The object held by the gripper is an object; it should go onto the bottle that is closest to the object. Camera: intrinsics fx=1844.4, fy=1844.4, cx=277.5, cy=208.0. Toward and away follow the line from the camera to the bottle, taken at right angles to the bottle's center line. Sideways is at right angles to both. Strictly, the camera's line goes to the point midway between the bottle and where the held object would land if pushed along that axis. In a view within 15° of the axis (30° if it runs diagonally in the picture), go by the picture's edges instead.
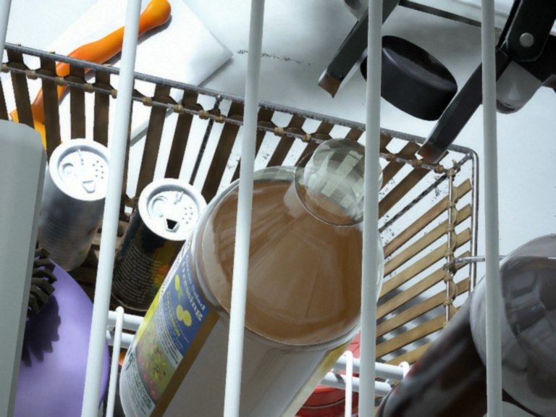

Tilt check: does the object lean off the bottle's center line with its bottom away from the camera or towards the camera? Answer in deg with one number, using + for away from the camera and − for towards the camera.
-31
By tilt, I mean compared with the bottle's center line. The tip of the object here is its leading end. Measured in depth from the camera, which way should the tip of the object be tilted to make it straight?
Away from the camera
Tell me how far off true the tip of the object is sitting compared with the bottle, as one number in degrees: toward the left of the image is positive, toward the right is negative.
2°
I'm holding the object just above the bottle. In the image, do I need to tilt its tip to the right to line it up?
Yes
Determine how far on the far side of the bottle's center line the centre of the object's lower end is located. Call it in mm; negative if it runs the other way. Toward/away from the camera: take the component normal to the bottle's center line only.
13.3
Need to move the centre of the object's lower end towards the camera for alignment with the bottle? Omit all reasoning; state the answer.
yes
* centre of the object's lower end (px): (399, 91)
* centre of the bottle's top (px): (348, 168)
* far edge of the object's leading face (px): (407, 78)
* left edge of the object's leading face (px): (360, 64)
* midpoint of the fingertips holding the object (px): (379, 120)
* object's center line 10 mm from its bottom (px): (417, 66)
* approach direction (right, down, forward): [-0.29, 0.49, 0.82]
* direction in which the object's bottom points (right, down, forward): [-0.51, 0.76, 0.40]
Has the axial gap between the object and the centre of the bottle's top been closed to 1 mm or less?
no
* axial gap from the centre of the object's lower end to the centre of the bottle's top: 30.8 mm
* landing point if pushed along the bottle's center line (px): (367, 142)
